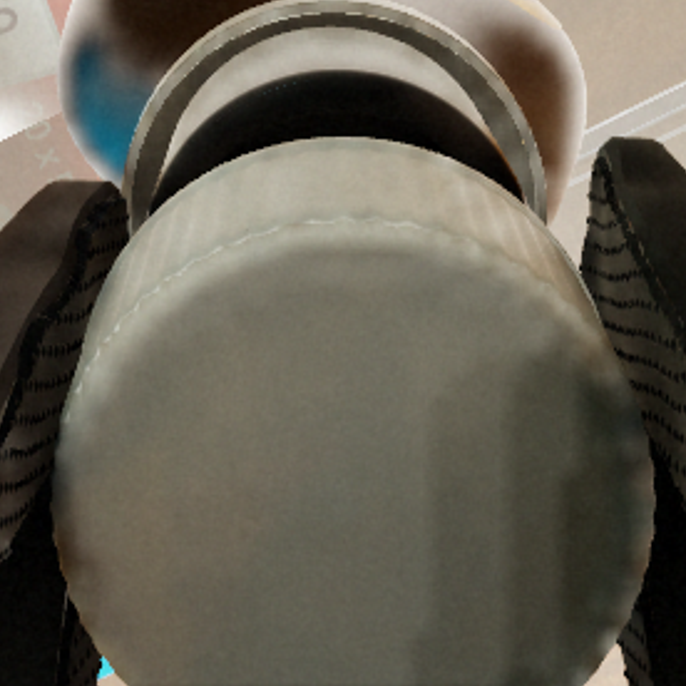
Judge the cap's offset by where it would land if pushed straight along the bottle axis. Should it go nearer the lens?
Yes

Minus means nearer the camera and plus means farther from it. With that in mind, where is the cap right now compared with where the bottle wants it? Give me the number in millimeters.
+5.2 mm

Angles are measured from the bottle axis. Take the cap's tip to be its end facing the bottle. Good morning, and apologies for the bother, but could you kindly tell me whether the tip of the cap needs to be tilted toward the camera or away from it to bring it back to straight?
Away

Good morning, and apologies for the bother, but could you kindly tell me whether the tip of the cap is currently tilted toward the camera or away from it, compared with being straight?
Toward

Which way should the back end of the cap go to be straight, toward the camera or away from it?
Toward the camera, by 3°.
